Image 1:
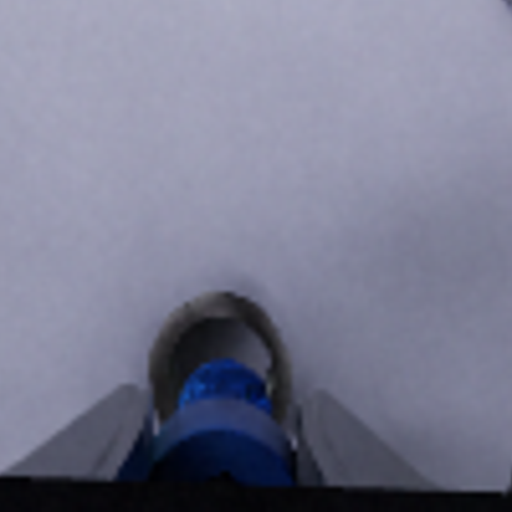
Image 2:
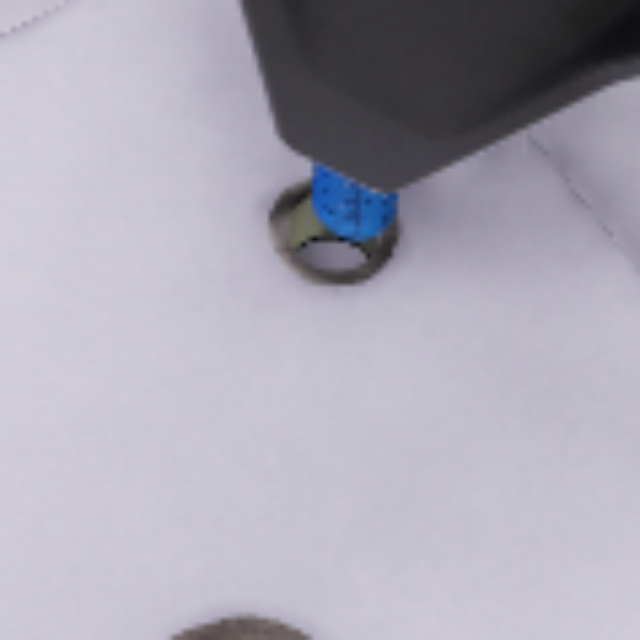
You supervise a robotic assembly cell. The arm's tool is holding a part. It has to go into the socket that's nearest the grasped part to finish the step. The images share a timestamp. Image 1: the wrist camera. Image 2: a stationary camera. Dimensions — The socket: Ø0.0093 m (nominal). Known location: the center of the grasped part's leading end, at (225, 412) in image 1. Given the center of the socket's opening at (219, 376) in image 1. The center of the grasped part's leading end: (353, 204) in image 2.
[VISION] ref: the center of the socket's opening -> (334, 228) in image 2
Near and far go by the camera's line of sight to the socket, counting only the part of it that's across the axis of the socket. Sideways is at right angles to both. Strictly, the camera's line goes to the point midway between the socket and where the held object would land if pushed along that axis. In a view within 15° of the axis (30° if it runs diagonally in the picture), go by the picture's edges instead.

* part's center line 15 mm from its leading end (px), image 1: (221, 470)
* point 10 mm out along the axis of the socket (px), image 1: (216, 413)
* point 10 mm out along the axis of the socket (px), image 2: (339, 168)
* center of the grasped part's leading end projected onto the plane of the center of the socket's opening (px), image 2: (351, 224)
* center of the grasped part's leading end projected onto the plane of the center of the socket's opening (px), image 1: (226, 399)
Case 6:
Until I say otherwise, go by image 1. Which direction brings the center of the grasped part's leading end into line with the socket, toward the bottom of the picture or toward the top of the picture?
up
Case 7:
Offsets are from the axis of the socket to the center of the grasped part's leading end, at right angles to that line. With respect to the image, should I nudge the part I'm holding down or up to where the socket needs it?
up
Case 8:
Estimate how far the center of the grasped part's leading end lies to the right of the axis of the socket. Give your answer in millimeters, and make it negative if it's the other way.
+0.5
